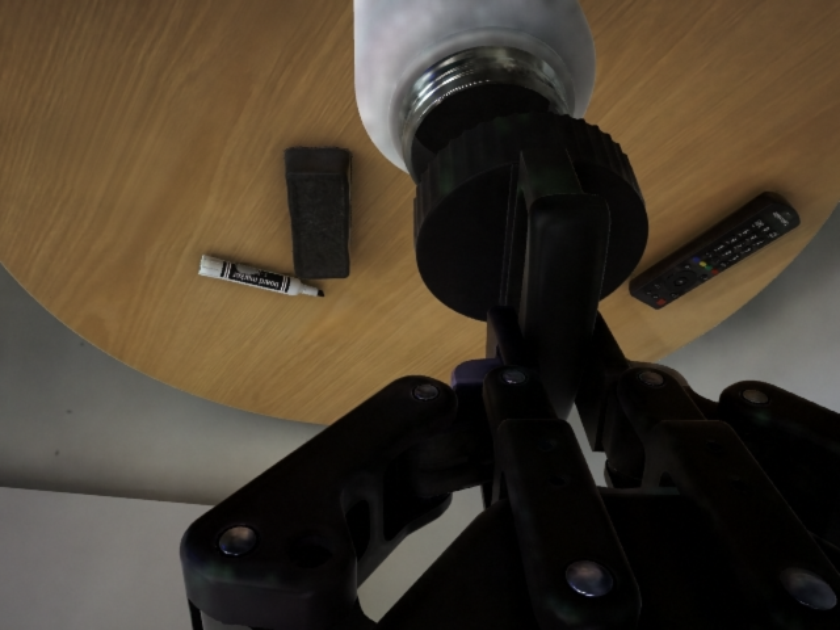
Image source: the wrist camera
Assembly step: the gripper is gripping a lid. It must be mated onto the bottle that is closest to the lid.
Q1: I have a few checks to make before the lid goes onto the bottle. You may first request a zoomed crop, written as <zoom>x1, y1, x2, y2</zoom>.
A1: <zoom>290, 10, 760, 480</zoom>
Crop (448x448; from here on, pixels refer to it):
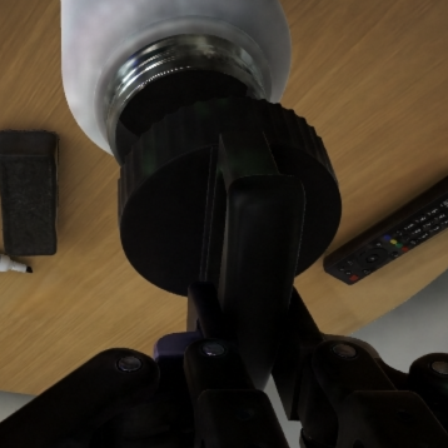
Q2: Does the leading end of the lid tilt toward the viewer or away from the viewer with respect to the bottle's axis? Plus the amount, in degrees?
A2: Away, 4 deg
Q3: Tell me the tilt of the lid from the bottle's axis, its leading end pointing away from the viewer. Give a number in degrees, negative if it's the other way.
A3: 4
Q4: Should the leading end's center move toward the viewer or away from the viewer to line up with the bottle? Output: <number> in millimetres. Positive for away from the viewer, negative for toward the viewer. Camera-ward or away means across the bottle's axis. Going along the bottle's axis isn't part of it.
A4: 0.2
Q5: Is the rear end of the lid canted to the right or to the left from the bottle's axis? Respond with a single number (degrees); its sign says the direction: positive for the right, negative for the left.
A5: -2
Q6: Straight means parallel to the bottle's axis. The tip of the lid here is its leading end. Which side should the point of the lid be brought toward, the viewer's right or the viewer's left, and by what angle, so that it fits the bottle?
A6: The viewer's left, 2°
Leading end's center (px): [220, 186]
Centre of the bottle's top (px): [188, 135]
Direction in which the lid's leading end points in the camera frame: [-0.01, -0.77, 0.64]
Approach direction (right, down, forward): [-0.07, -0.80, 0.59]
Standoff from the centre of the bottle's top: 29.0 mm
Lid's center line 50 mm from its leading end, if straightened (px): [249, 311]
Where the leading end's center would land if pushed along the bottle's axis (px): [207, 130]
